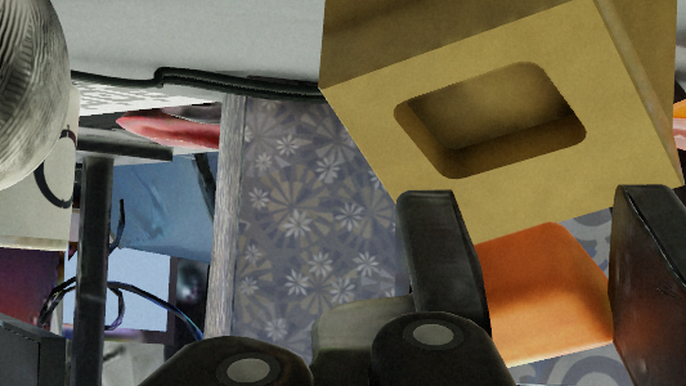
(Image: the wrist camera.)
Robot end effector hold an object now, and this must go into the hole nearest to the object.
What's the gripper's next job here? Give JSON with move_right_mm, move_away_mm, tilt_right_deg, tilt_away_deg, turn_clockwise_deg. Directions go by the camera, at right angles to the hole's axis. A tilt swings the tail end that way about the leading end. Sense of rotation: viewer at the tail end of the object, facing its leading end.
{"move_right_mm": -2.2, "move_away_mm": 0.0, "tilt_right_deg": -1, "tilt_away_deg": -3, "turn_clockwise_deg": 0}
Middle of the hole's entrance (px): (489, 123)
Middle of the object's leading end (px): (515, 264)
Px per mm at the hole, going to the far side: 4.7
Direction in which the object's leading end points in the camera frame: [0.06, -0.67, 0.74]
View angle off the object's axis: 51 deg
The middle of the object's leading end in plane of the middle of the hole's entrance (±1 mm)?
No
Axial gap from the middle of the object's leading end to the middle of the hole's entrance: 29.7 mm
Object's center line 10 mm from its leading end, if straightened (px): (520, 320)
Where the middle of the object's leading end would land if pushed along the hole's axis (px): (503, 122)
